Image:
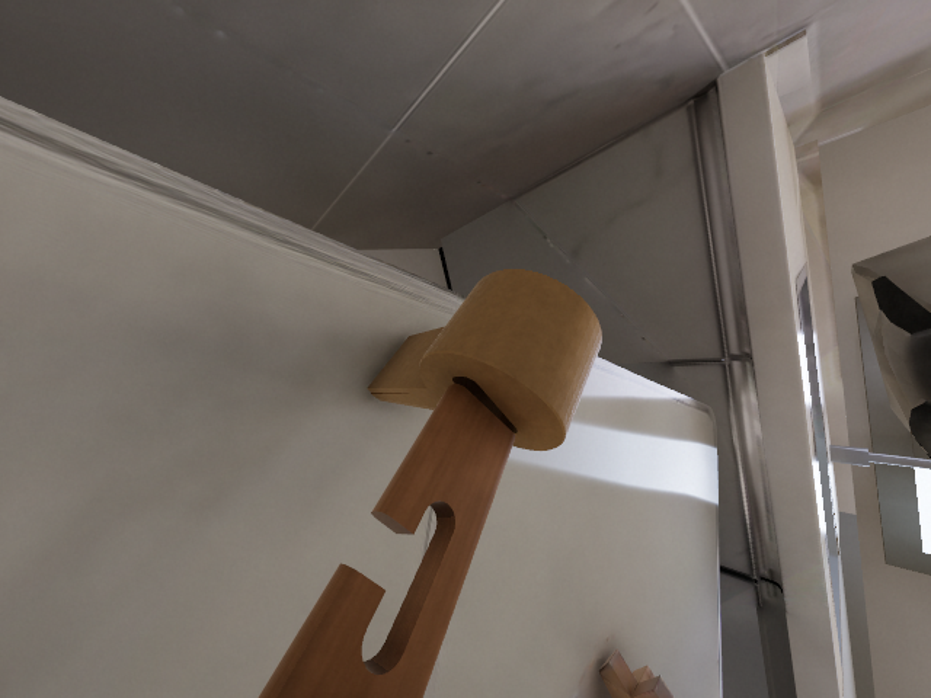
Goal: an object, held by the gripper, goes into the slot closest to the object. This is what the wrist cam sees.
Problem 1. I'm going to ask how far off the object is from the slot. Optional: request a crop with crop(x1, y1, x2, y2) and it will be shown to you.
crop(200, 148, 750, 698)
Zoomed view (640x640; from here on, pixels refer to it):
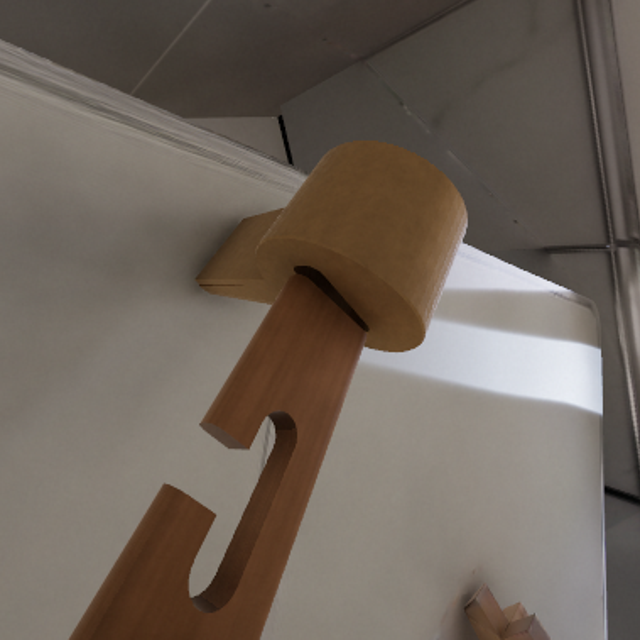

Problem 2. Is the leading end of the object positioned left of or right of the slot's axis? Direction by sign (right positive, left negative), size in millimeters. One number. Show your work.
Leading end at (327, 309), slot at (332, 300)
Gap along the axis ≈ 3.8 mm
Pushed straight in, it lands at (333, 298)
Its miss has a component of 0.0 px left
Scale that way ≈ 3.6 px/mm
Offset = 0.0 / 3.6 = 0.0 mm
Answer: 0.0

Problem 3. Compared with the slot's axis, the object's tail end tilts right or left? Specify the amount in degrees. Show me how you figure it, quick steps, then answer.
Leading end at (327, 309)
50 mm back along its center line: (230, 515)
If it were straight, that would be at (217, 506)
The difference has a component of 14.1 px right
At about 5.18 px/mm, that's 14.1 / 5.18 = 2.7 mm
Its tail end leans asin(2.7 / 50) = 3° that way, so its leading end points left
Answer: right, 3°

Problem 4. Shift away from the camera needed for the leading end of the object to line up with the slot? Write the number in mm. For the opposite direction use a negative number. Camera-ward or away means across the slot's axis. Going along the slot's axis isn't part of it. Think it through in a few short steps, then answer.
Leading end at (327, 309), slot at (332, 300)
Gap along the axis ≈ 3.8 mm
Pushed straight in, it lands at (333, 298)
Its miss has a component of 2.4 px towards the camera
Scale that way ≈ 1.4 px/mm
Offset = 2.4 / 1.4 = 1.7 mm
Answer: 1.7

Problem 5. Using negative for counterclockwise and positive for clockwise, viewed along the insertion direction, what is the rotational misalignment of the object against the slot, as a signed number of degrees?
-14°

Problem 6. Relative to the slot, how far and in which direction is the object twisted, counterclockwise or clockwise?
It's twisted 14° counterclockwise.

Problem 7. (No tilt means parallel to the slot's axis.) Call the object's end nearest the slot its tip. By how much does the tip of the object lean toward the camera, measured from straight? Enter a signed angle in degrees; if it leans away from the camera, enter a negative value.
-13°

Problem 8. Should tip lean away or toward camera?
toward

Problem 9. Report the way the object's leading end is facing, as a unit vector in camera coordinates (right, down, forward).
[0.39, -0.62, 0.68]

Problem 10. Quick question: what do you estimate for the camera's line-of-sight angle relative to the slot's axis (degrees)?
67°

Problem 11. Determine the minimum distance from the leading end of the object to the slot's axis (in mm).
1.7 mm
